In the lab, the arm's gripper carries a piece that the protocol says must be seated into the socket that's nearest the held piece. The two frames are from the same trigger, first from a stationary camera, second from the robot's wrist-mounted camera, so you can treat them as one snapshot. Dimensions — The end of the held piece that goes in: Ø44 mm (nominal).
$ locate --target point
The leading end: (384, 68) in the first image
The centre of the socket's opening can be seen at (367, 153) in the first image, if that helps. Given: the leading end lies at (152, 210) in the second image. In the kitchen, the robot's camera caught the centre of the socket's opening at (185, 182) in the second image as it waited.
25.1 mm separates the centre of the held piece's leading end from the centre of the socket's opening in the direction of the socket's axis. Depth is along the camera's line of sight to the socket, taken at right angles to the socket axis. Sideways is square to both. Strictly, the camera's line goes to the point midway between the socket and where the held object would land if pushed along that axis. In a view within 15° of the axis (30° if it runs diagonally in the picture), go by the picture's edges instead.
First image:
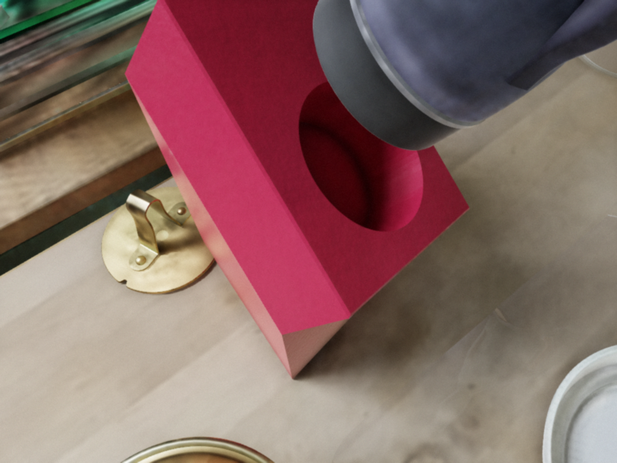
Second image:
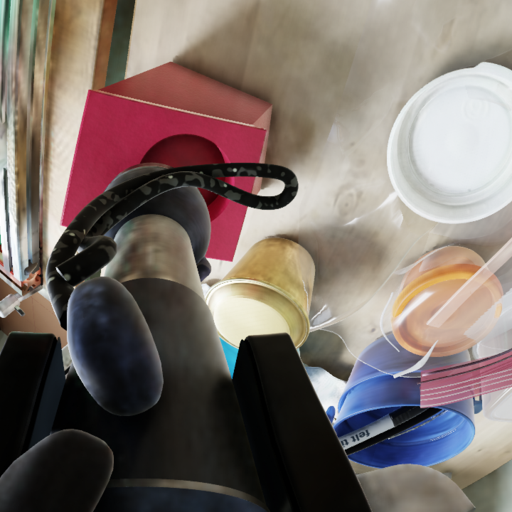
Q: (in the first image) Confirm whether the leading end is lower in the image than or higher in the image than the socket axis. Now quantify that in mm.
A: 15.0 mm higher
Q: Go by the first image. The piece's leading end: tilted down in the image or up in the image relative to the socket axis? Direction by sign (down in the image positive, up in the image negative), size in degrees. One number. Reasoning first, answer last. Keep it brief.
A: Leading end at (384, 68)
10 mm back along its center line: (416, 42)
If it were straight, that would be at (416, 41)
The difference has a component of 0.5 px down in the image
At about 4.69 px/mm, that's 0.5 / 4.69 = 0.1 mm
Its rear end leans asin(0.1 / 10) = 1° that way, so its leading end points up in the image
So: -1
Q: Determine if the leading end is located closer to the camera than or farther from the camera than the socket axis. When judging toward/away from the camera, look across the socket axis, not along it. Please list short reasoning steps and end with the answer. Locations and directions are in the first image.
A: The first image: leading end at (384, 68), socket at (367, 153)
The second image: leading end at (152, 210), socket at (185, 182)
Let g be the gap along the axis, d the offset away from the first image's camera, and s the offset downward in the first image
s ≈ -15.0 mm
In the first image it looks 13.7 mm out along the axis: 0.78 g + 0.63 d + 0.04 s = 13.7
In the second image it looks 7.4 mm out along the axis: 0.23 g - 0.9 d + 0.38 s = 7.4
Solving: g = 24.9 mm, d = -8.2 mm
So: closer
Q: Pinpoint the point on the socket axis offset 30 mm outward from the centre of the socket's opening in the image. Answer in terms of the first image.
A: (449, 99)
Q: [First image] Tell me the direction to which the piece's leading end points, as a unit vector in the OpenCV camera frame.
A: [-0.58, 0.30, 0.76]
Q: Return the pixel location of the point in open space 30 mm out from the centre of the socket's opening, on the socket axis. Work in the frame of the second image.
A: (190, 198)
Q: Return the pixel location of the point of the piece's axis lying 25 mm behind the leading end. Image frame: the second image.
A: (152, 229)
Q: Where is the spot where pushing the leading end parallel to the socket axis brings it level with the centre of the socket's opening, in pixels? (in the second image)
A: (152, 196)
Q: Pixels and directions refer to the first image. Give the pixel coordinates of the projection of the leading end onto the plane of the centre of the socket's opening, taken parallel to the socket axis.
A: (321, 121)
